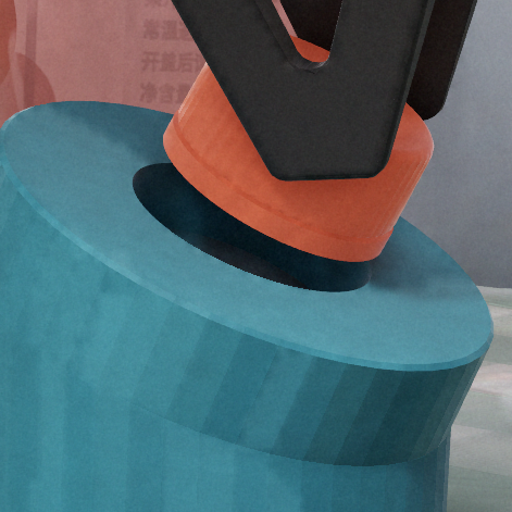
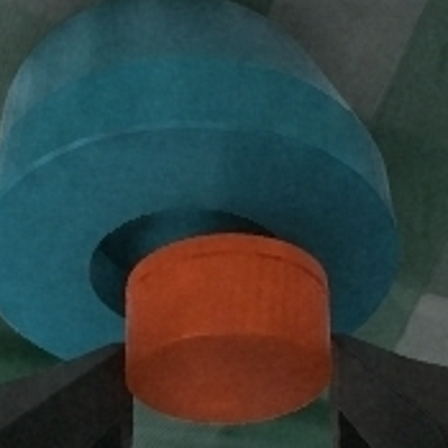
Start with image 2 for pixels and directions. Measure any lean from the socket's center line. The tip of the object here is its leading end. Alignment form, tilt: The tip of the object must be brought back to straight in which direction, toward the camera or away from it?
The tip must be brought back 5° away from the camera.

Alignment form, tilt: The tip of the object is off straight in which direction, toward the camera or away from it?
The tip is off straight by 5° toward the camera.

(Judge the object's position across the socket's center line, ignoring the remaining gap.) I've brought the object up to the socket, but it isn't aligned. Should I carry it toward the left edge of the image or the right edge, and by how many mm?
The left edge, 6 mm
